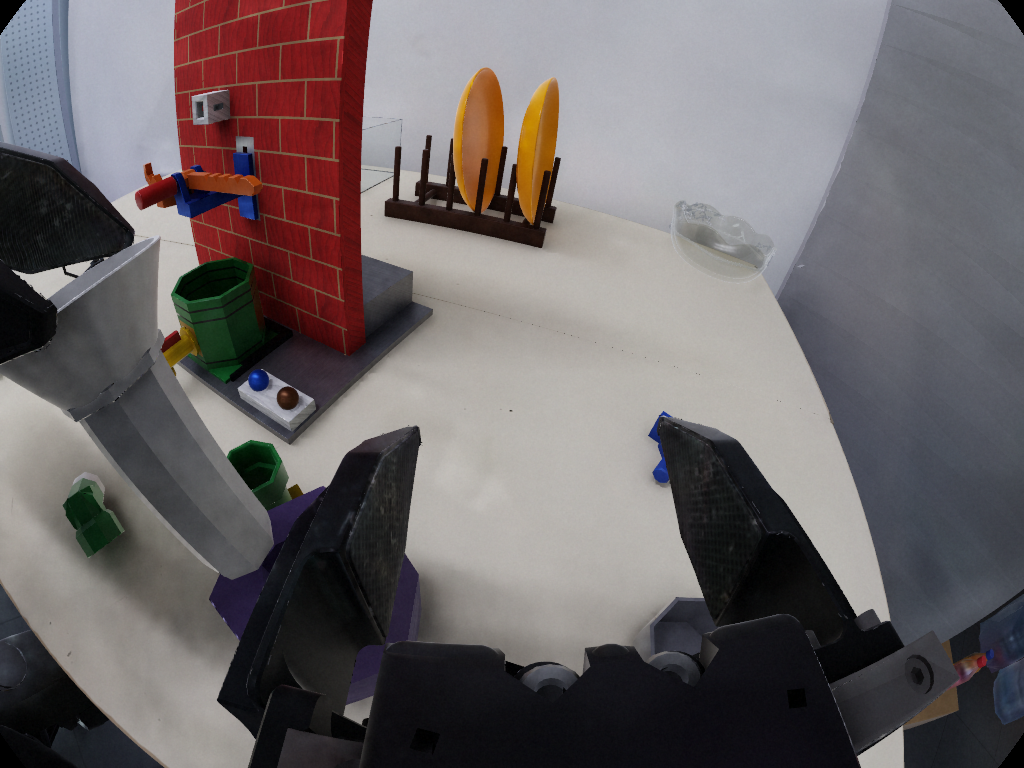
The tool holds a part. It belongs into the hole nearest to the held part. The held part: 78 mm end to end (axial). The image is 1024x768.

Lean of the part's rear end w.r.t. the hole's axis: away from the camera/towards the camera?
towards
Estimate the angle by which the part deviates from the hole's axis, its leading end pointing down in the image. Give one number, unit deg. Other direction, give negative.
-1
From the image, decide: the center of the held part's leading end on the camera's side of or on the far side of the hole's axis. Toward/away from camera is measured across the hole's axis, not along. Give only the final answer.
camera's side
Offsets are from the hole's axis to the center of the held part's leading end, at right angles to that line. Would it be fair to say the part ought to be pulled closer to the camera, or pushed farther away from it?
pushed
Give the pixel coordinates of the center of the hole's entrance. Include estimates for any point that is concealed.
[290, 563]
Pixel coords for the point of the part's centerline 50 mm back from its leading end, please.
[132, 407]
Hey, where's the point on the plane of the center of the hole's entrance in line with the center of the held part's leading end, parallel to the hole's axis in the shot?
[292, 596]
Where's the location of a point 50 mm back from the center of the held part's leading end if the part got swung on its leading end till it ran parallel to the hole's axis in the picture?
[132, 399]
